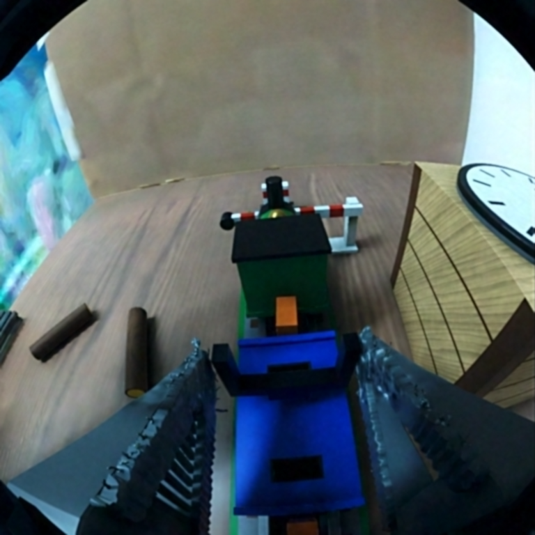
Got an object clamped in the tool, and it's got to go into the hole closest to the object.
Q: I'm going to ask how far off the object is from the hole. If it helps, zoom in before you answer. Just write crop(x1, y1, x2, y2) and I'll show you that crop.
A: crop(200, 340, 350, 490)
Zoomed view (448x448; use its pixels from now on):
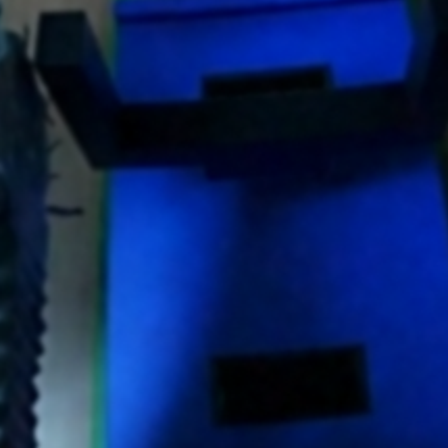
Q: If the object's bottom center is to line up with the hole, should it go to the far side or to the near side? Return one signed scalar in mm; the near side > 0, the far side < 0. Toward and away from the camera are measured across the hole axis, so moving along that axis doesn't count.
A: -14.8
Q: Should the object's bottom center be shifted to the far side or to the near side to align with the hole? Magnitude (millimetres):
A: Far side, 14.8 mm
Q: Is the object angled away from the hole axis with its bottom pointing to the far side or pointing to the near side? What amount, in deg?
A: Near side, 1 deg
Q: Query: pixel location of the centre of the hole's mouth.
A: [268, 98]
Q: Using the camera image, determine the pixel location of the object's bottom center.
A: [268, 160]
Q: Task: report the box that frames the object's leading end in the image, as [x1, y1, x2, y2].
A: [207, 134, 329, 184]
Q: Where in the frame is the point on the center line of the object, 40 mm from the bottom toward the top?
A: [257, 37]
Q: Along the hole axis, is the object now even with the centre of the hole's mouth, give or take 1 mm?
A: No
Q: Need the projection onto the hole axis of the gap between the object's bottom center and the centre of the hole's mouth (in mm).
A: 6.8 mm
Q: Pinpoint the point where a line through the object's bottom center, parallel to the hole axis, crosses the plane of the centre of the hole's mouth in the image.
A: [269, 174]
